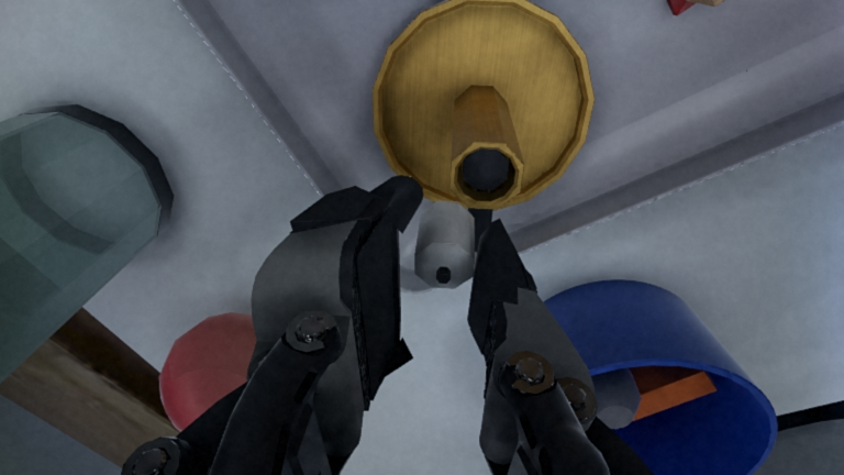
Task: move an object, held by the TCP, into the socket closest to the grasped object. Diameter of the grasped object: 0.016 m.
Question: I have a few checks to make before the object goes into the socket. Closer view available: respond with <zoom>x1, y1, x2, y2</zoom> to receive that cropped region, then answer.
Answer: <zoom>360, 90, 590, 320</zoom>
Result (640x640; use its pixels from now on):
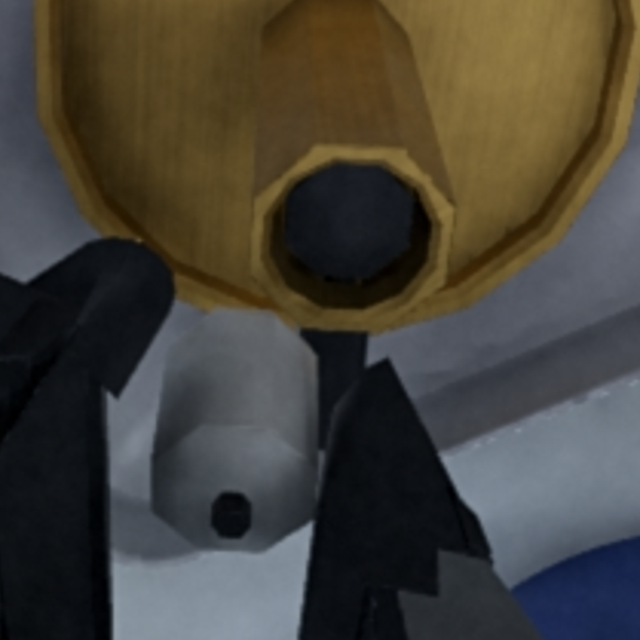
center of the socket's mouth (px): (350, 242)
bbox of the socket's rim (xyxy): [265, 162, 436, 317]
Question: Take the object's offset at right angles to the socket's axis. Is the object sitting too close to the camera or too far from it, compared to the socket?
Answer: Too far
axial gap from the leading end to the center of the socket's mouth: 12.1 mm
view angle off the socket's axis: 25°
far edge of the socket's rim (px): (349, 318)
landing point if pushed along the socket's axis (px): (244, 311)
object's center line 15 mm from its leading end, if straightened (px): (237, 436)
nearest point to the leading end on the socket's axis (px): (355, 290)
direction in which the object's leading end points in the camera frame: [0.08, -0.60, 0.79]
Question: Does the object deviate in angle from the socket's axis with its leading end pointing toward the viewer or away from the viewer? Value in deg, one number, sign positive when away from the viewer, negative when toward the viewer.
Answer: -5
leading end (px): (241, 362)
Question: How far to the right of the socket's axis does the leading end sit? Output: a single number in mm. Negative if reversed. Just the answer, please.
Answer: -12.3
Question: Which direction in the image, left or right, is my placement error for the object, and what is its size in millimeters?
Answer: Left, 12.3 mm
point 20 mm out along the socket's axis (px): (358, 326)
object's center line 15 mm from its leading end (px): (235, 446)
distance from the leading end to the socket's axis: 15.0 mm
